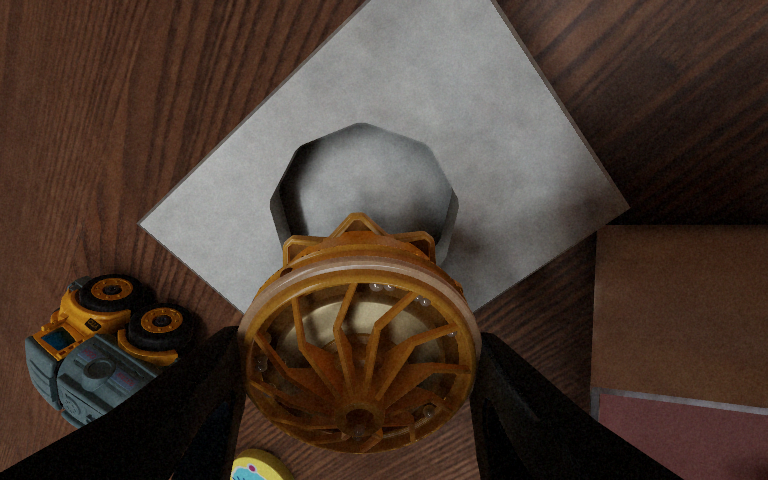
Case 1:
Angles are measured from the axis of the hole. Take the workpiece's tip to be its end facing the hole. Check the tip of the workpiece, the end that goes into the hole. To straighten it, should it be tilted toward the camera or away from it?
Away from it

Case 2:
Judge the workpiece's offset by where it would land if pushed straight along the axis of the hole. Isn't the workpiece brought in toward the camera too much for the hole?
No

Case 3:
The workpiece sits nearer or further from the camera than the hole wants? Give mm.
Further, 16.3 mm.

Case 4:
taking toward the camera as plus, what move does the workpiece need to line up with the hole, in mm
+16.3 mm
